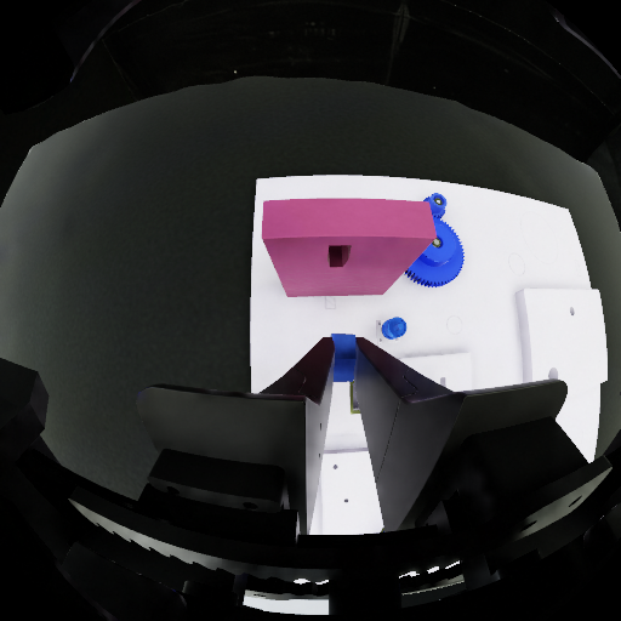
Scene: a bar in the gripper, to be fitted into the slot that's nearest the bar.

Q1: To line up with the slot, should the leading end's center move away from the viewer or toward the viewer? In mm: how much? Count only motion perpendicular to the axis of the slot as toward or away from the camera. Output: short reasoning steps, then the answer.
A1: Leading end at (341, 332), slot at (338, 257)
Gap along the axis ≈ 35.1 mm
Pushed straight in, it lands at (337, 257)
Its miss has a component of 0.1 px away from the viewer
Scale that way ≈ 0.8 px/mm
Offset = 0.1 / 0.8 = 0.1 mm
Answer: toward, 0.1 mm

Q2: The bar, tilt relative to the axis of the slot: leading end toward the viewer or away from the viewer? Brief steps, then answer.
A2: If it were straight, the bar would be seen about 84° from end-on
It's seen about 68° from end-on
Its rear end leans 84 - 68 = 16° toward the viewer, so its leading end points away from the viewer
Answer: away
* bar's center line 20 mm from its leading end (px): (342, 377)
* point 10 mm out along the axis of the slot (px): (339, 277)
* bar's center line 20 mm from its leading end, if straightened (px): (342, 378)
